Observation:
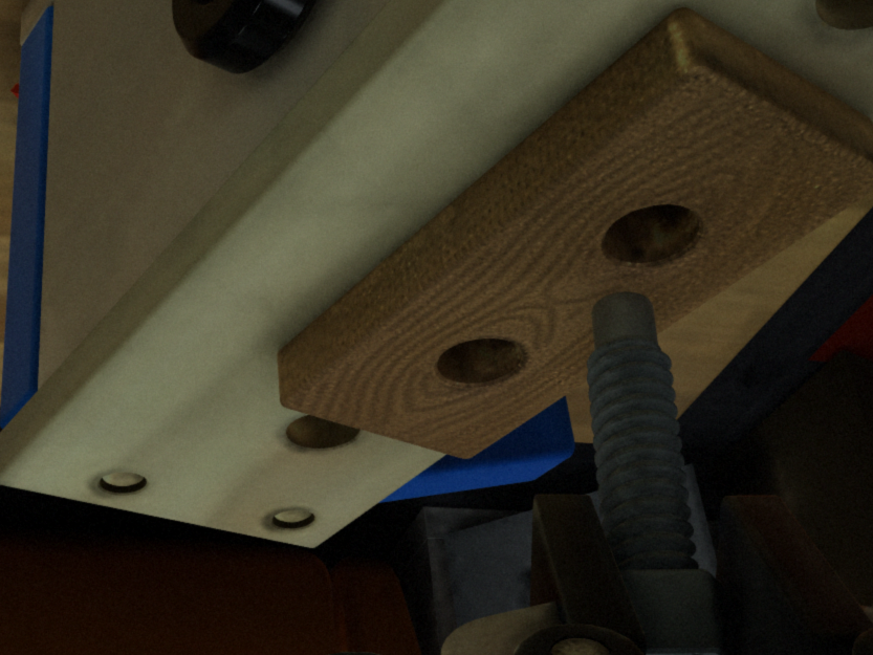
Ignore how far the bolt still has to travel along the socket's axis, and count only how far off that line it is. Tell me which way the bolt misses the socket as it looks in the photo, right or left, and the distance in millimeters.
Left, 6.2 millimeters

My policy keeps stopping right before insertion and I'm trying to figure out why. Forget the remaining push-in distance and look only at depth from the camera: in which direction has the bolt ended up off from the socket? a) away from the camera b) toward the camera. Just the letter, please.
a

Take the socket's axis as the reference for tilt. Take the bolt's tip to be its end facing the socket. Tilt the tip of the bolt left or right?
Left

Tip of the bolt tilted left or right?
Right
